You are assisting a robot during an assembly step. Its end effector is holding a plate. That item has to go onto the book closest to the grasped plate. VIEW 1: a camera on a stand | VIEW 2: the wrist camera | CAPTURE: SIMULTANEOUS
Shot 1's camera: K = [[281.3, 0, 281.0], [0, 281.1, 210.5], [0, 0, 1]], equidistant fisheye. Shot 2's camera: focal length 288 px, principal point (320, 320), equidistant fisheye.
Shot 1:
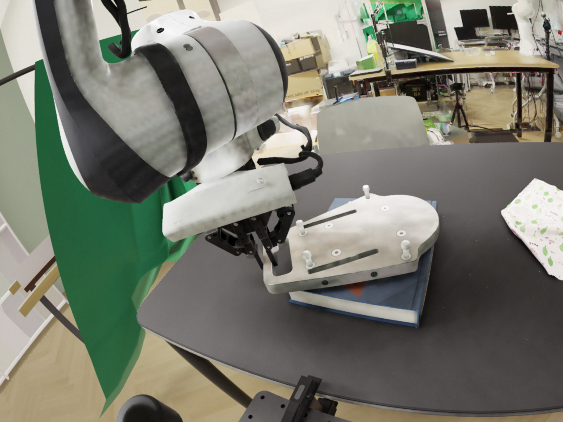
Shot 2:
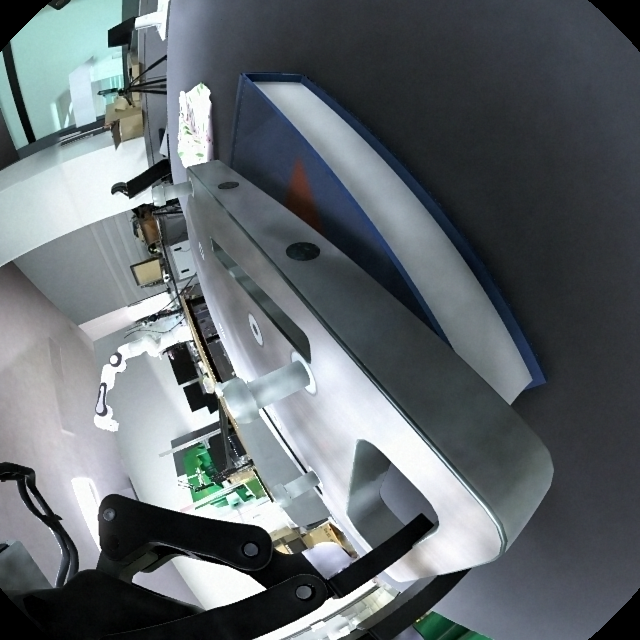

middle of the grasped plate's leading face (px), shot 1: (353, 243)
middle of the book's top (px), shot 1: (361, 239)
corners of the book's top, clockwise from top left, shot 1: (335, 197), (425, 199), (402, 307), (279, 285)
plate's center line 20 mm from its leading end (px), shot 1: (351, 233)
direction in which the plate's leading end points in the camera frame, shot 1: [0.31, 0.81, 0.49]
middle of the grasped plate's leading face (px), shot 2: (276, 331)
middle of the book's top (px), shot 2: (280, 330)
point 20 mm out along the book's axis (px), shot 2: (253, 341)
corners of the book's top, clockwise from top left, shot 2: (250, 85), (499, 452), (303, 451), (228, 299)
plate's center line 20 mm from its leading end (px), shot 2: (244, 344)
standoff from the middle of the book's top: 9.6 mm
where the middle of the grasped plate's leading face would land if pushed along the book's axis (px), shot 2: (290, 326)
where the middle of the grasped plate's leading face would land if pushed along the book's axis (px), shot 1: (354, 248)
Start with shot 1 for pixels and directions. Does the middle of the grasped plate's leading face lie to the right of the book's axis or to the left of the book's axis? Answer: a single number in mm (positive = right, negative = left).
-14.1
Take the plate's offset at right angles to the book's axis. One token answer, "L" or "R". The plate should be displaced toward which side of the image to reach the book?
R
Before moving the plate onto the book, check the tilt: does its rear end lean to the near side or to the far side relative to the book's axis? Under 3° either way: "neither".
neither
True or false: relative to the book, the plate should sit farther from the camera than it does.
True
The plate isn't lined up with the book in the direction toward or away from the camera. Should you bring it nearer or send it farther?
Farther
